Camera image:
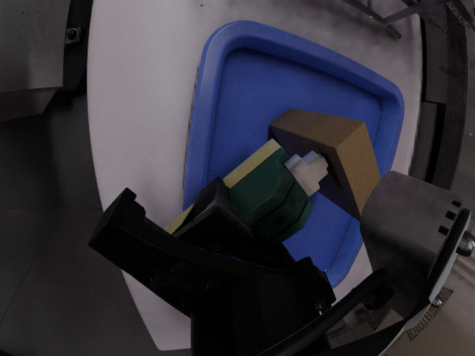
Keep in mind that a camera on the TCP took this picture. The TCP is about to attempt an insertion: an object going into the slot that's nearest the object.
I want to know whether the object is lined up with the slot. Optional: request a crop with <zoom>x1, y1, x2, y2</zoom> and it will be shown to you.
<zoom>210, 90, 380, 260</zoom>
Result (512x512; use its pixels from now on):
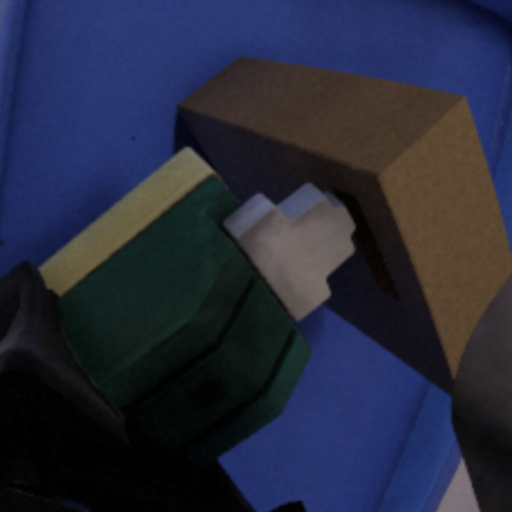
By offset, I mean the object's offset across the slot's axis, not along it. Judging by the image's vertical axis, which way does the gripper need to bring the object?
Down
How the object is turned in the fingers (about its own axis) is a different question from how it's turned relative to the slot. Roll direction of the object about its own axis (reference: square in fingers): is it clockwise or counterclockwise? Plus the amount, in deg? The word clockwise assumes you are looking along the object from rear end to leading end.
clockwise, 5.0°
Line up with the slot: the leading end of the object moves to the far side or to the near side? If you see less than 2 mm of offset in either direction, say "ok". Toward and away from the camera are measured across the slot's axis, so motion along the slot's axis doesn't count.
far side
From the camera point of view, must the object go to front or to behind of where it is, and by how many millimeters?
To behind, 10.5 mm
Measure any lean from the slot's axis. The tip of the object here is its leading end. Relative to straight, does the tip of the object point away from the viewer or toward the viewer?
toward
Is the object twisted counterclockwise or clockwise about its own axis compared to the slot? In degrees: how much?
clockwise, 7.2°
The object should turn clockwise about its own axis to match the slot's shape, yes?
no
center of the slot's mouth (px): (369, 246)
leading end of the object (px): (342, 208)
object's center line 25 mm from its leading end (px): (258, 278)
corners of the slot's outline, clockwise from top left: (331, 186), (356, 196), (401, 302), (379, 288)
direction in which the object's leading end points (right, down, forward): [0.76, -0.62, -0.17]
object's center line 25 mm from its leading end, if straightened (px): (261, 278)
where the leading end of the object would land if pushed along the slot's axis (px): (351, 201)
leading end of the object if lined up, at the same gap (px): (361, 253)
